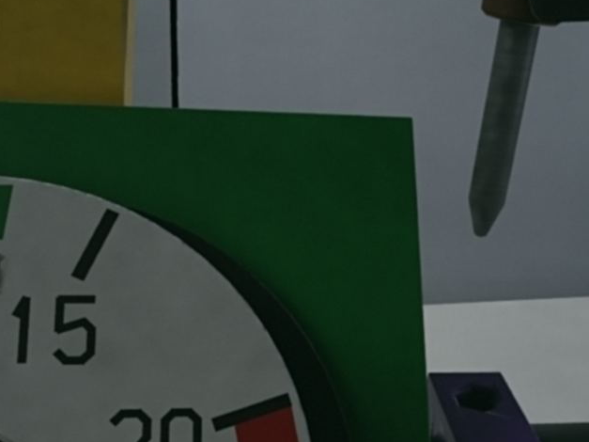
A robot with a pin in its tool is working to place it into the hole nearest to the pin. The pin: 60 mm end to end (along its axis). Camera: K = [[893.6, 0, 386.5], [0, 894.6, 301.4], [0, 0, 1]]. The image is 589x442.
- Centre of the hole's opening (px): (477,397)
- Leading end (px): (480,235)
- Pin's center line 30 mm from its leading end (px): (515,47)
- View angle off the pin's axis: 71°
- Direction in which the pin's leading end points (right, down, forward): [-0.13, 0.90, 0.41]
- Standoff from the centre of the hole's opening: 29.5 mm
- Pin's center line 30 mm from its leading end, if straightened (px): (502,45)
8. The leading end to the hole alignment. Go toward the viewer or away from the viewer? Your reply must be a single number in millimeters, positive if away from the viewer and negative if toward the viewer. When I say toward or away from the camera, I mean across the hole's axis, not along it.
-0.3
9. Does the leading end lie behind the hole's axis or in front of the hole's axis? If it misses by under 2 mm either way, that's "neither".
neither
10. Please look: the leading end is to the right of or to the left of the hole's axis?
Left
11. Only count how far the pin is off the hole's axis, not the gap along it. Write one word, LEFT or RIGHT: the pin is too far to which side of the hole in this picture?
LEFT
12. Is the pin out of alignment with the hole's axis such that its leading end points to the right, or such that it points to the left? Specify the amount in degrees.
Left, 4°
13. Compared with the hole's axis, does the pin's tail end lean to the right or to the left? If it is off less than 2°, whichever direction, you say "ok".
Right
